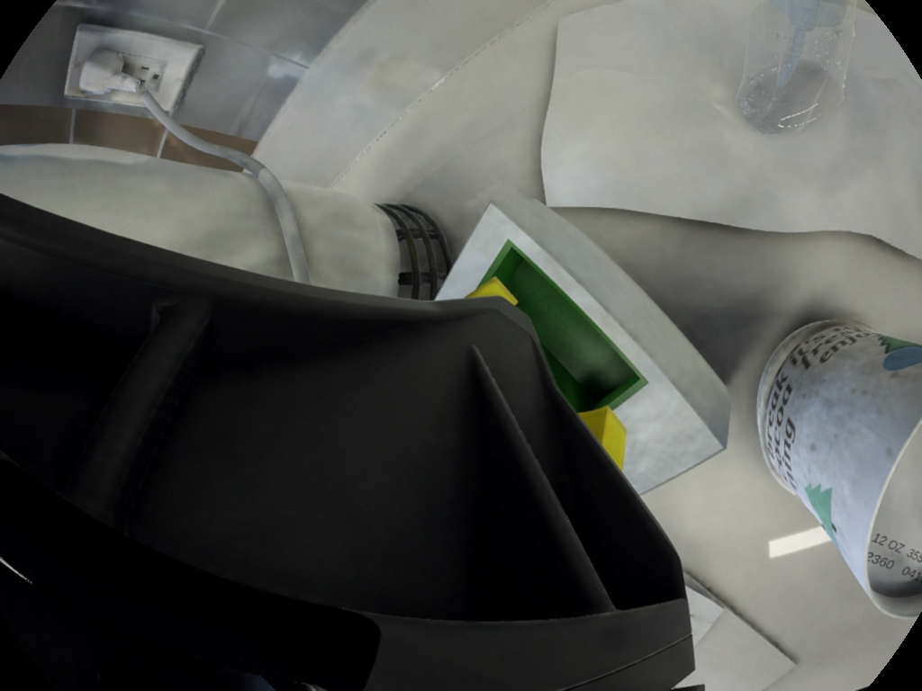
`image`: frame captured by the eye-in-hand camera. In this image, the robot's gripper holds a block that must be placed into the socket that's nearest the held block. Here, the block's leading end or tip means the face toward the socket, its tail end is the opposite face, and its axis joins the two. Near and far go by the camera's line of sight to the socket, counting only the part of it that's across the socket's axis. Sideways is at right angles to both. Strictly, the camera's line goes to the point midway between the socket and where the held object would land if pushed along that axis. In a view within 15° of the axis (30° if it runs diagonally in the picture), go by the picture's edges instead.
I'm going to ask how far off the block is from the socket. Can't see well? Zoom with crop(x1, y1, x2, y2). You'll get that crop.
crop(410, 170, 750, 510)
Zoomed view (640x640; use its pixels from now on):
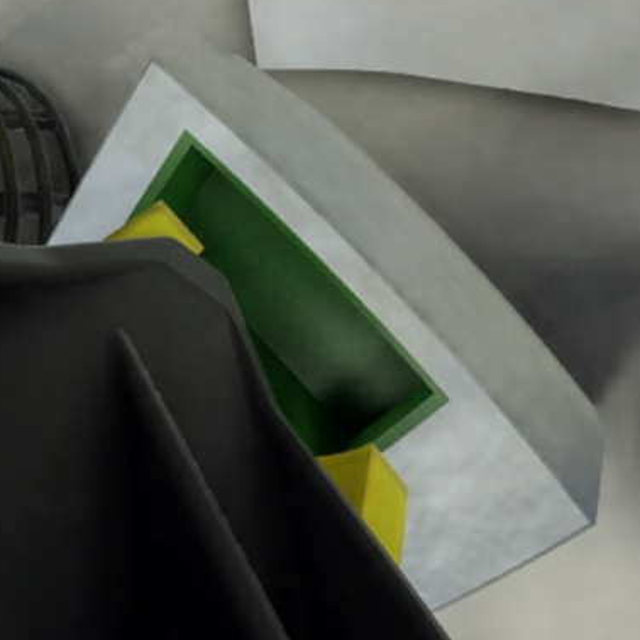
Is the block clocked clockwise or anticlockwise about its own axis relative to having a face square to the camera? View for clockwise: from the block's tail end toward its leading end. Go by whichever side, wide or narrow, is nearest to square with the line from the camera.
Clockwise
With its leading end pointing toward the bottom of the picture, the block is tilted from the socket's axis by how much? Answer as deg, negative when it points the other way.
-10.4
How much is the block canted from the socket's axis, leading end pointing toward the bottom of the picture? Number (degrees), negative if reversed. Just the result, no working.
-10.4
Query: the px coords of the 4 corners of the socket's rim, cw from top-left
(192, 143), (434, 392), (318, 483), (115, 260)
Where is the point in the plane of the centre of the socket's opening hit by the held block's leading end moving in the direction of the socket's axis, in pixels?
(288, 346)
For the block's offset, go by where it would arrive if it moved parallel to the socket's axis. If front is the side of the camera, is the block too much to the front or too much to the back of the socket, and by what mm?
Too much to the front, 1.2 mm.
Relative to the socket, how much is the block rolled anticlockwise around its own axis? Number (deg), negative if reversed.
-8.5
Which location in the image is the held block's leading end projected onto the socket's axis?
(195, 365)
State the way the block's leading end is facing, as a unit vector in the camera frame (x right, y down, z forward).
[0.42, -0.37, 0.83]
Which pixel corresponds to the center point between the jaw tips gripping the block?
(109, 322)
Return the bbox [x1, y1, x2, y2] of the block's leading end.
[48, 198, 408, 557]
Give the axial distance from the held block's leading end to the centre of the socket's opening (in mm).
24.1
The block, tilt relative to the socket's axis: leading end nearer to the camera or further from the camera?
Further
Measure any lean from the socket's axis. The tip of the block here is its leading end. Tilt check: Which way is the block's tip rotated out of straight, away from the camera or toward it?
The tip is rotated 10.8° away from the camera.
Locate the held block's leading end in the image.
(225, 397)
